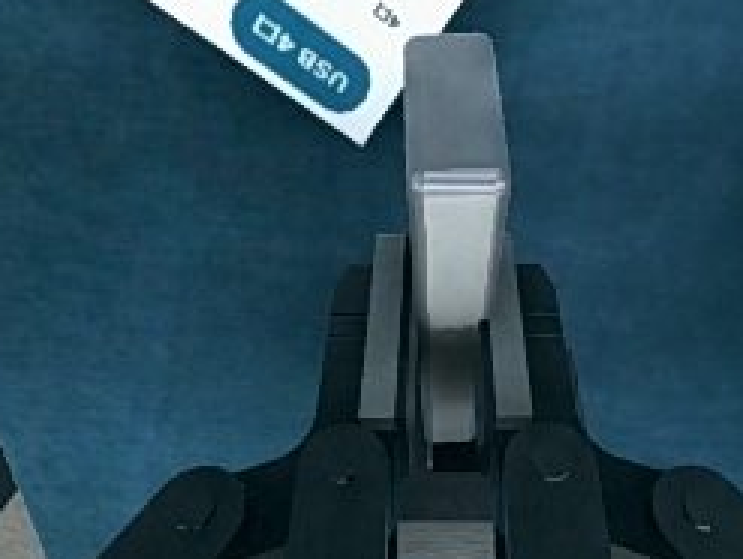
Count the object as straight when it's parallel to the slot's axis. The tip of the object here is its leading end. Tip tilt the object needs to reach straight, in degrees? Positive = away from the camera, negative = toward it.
-11°
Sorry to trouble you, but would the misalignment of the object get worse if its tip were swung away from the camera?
Yes
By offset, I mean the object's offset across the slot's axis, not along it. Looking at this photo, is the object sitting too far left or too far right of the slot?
It's sitting too far left.
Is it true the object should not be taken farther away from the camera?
Yes
